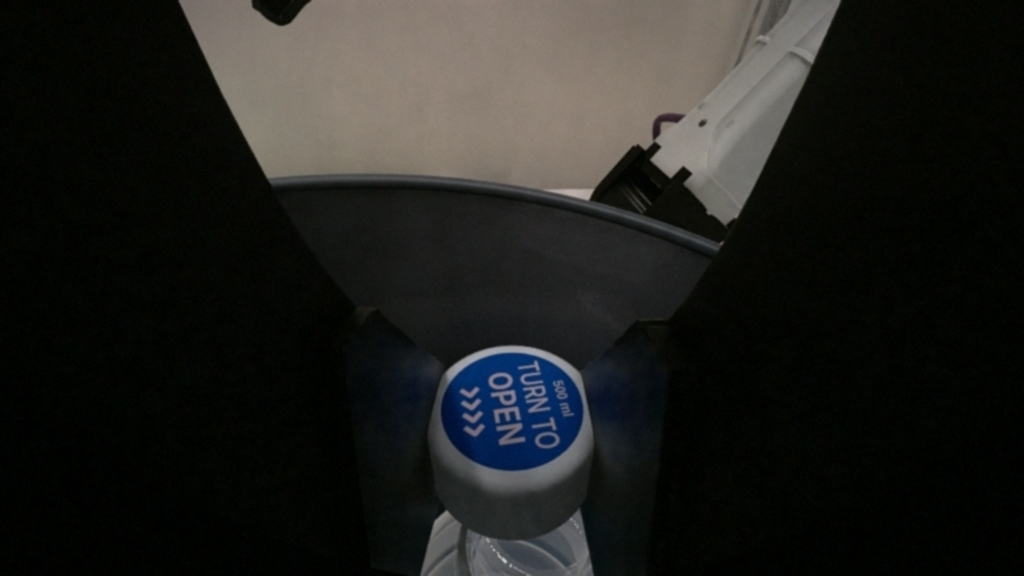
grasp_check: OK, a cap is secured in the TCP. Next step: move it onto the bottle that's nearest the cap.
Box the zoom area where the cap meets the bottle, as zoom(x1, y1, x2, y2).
zoom(340, 246, 670, 576)
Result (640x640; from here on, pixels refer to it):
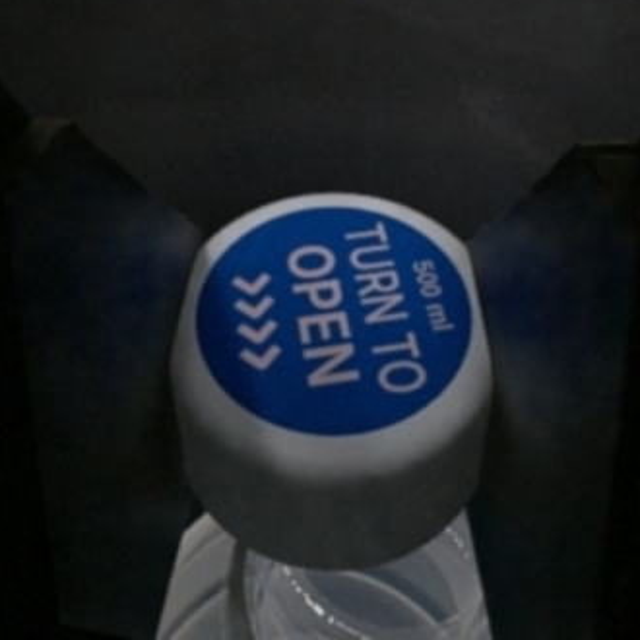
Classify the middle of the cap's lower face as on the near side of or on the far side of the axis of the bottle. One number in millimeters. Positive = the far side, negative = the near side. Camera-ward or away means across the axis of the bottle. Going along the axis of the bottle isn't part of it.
5.7
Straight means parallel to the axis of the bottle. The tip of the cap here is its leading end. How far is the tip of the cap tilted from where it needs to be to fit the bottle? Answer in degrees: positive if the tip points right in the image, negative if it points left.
+5°
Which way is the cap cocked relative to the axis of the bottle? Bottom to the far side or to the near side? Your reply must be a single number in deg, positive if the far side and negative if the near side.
2
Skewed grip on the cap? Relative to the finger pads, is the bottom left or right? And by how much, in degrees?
0°
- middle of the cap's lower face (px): [334, 409]
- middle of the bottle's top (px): [393, 506]
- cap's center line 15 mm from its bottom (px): [334, 318]
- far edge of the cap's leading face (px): [364, 287]
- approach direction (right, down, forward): [-0.09, 0.78, 0.62]
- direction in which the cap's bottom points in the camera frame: [0.00, 0.78, 0.63]
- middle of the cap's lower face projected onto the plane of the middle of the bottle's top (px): [330, 433]
